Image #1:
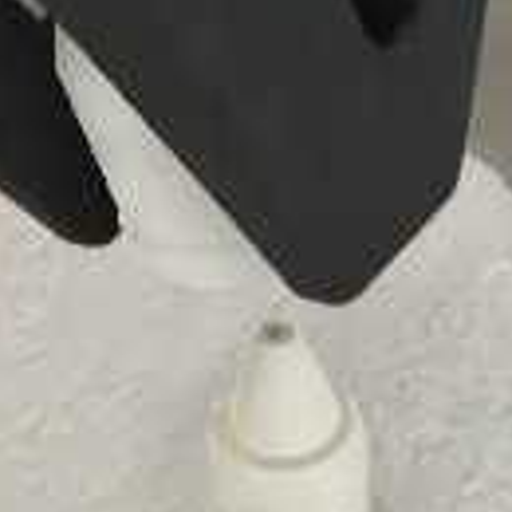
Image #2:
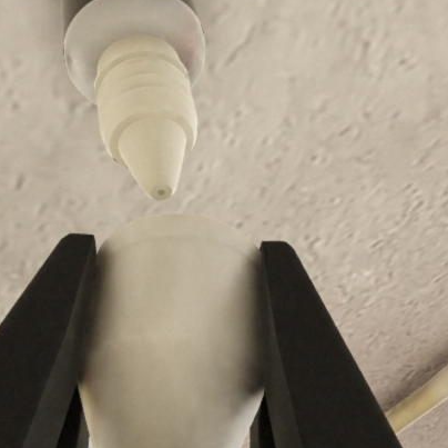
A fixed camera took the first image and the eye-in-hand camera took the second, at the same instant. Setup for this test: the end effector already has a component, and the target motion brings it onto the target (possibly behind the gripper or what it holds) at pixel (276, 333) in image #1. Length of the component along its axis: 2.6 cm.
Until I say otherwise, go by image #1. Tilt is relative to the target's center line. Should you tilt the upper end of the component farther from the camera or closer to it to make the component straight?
closer

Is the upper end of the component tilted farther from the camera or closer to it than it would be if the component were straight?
farther

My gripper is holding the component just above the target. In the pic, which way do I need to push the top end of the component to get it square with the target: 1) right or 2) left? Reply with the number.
1

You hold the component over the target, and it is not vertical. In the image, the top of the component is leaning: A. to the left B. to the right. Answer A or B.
A
